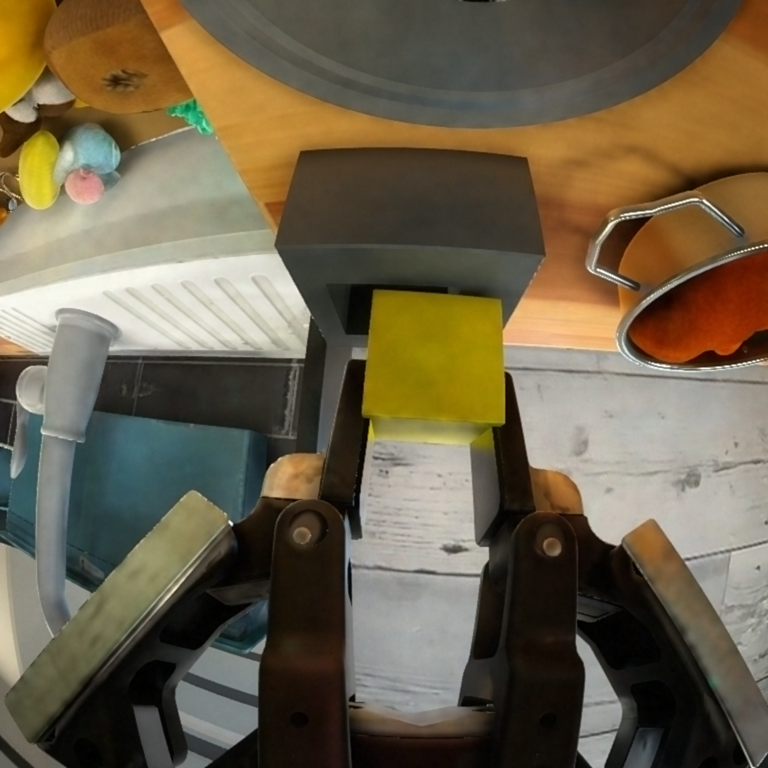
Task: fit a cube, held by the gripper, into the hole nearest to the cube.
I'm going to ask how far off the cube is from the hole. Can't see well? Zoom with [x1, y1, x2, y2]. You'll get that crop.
[250, 150, 620, 520]
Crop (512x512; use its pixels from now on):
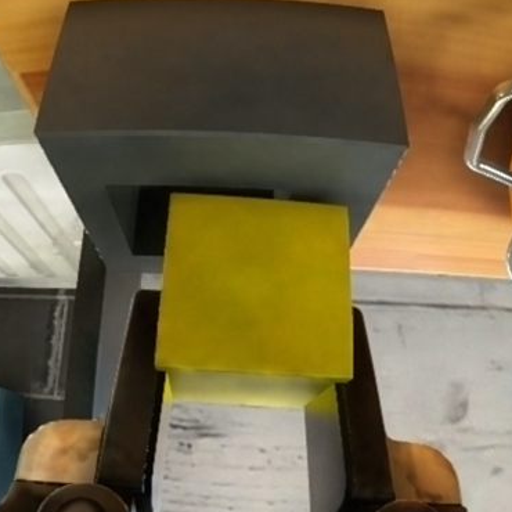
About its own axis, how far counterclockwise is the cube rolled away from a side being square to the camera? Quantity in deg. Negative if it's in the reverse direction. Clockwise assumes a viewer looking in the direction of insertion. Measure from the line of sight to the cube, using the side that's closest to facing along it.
-5
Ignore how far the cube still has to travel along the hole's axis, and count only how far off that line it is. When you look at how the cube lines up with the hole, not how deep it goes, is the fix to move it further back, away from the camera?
Yes
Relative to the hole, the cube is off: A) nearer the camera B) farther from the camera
A
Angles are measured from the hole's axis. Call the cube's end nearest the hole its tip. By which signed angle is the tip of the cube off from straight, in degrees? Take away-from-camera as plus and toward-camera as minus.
+2°
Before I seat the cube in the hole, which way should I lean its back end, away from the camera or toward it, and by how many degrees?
Away from the camera, by 2 degrees.
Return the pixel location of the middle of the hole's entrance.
(200, 227)
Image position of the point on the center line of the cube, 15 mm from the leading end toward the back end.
(248, 315)
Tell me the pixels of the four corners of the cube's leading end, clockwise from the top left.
(170, 192), (348, 206), (311, 274), (175, 264)
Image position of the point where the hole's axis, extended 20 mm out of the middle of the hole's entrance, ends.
(193, 327)
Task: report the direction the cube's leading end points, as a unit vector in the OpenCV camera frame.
[0.07, -0.95, 0.29]
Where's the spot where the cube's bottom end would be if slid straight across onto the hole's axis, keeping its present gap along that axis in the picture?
(199, 242)
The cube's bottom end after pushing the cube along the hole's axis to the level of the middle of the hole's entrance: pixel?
(251, 222)
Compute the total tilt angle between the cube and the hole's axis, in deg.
2
